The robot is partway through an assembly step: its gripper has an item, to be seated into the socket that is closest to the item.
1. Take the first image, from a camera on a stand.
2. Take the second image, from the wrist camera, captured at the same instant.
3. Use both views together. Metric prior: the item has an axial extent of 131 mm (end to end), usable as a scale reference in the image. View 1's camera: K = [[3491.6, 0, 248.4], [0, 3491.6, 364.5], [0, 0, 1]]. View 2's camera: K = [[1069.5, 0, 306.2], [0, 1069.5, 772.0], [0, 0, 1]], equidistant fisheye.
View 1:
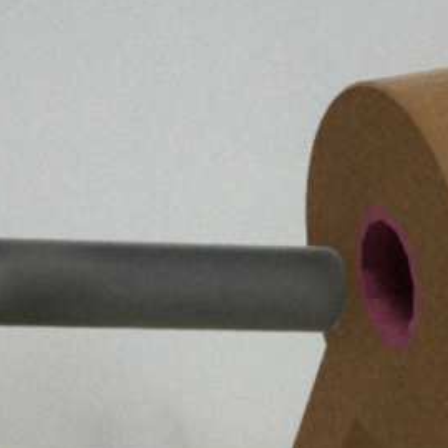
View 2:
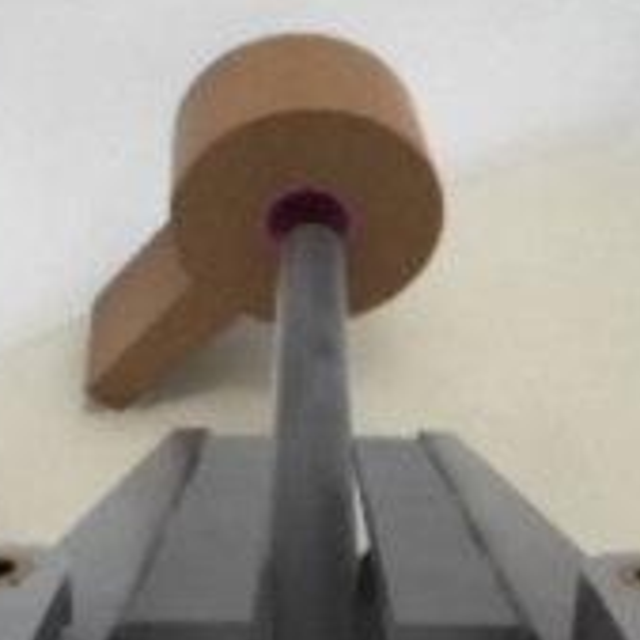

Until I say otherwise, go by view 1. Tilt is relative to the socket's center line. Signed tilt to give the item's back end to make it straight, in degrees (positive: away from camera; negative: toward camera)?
-2°

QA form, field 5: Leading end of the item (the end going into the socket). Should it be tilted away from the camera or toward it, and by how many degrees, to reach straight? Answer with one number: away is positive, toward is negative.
2°

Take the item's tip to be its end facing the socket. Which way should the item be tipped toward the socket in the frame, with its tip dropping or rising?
rising

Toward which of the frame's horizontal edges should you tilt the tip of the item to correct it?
Toward the top edge
